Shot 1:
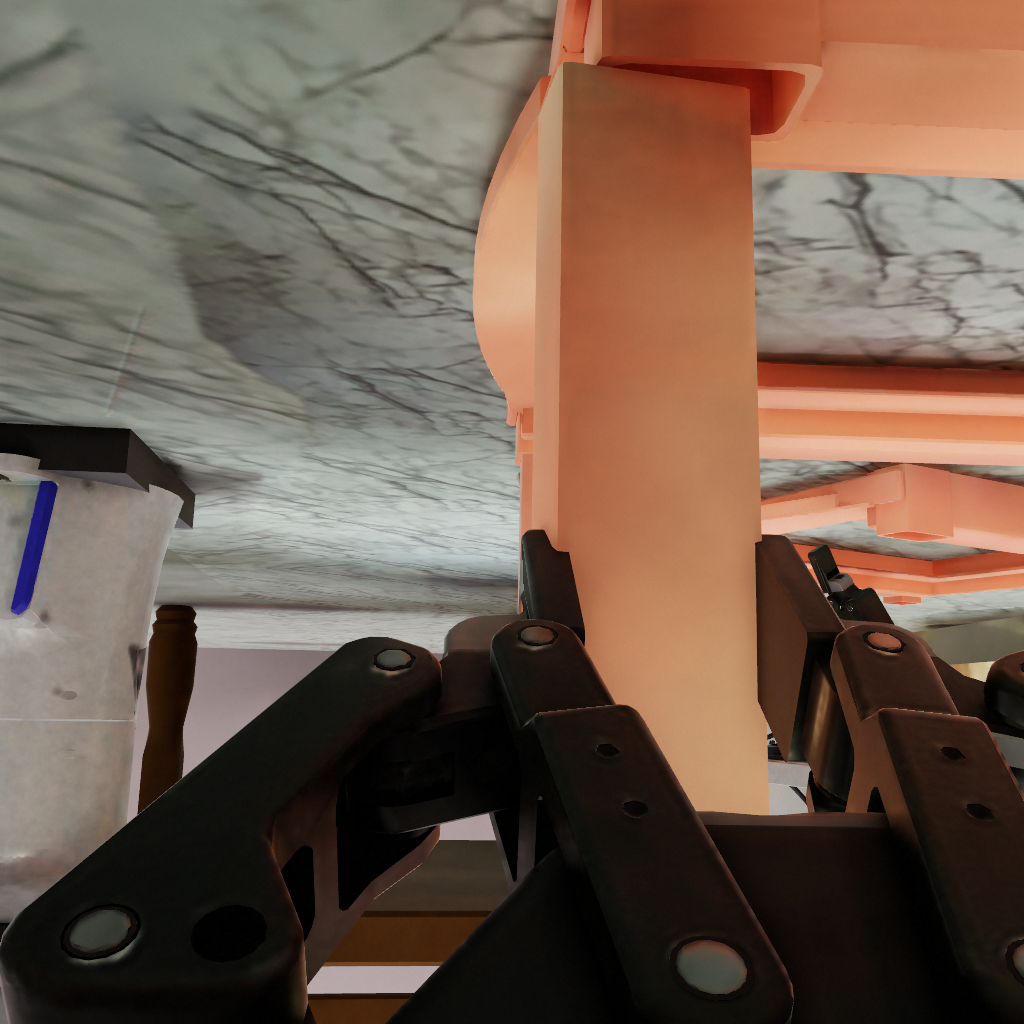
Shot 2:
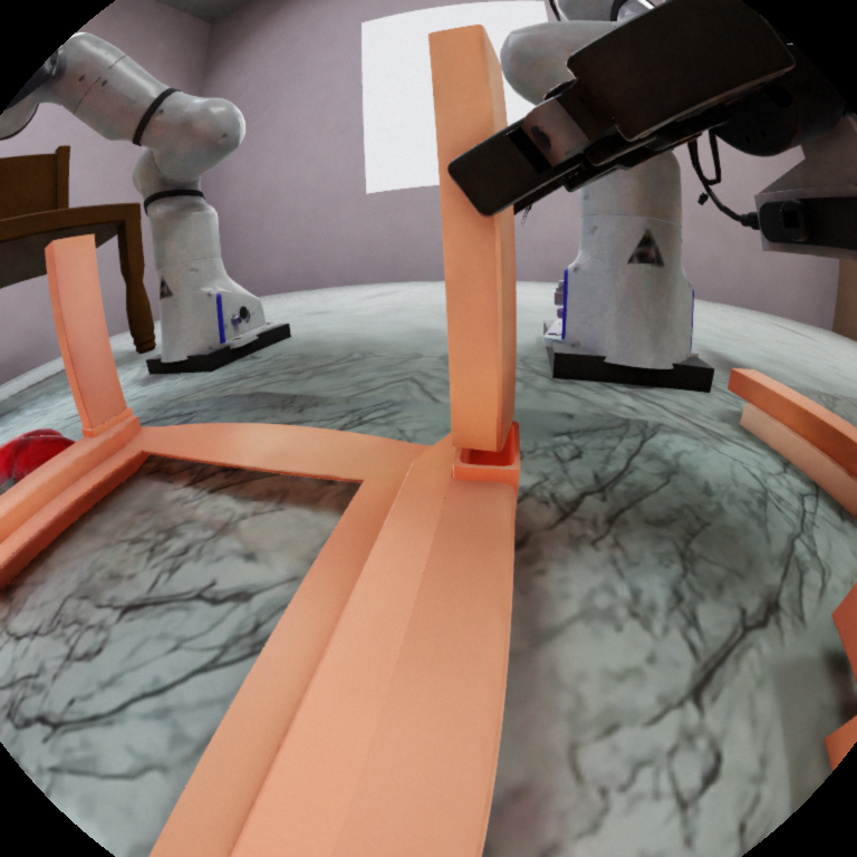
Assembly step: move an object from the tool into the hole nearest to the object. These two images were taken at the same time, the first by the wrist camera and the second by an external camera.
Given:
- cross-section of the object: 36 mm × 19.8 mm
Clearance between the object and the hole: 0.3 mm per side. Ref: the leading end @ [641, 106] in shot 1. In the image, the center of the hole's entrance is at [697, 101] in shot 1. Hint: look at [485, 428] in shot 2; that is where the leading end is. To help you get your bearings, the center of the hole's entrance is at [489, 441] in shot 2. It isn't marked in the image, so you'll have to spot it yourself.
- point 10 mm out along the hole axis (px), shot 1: [698, 149]

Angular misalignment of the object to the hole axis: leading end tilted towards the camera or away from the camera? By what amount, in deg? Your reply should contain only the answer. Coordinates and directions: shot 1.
towards, 1°

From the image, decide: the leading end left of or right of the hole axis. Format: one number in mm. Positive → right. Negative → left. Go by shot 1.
-10.5

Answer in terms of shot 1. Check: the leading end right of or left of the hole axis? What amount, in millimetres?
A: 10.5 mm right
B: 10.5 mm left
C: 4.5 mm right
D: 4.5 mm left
B
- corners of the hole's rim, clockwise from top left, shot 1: [607, 61], [813, 70], [778, 136], [592, 128]
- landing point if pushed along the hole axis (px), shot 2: [485, 429]
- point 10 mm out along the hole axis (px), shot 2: [489, 417]
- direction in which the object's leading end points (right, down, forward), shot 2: [0.06, 0.90, 0.43]
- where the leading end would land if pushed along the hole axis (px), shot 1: [641, 105]

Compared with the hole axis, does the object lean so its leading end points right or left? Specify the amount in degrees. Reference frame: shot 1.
0°

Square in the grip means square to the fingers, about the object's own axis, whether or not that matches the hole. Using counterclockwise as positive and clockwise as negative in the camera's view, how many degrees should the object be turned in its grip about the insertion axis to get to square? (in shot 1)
+9°
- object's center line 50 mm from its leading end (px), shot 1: [642, 359]

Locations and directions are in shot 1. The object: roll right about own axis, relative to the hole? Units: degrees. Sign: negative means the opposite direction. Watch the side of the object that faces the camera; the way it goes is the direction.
9

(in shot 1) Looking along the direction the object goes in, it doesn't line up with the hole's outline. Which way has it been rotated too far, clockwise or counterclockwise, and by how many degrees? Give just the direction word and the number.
clockwise 9
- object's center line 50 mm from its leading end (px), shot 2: [484, 307]
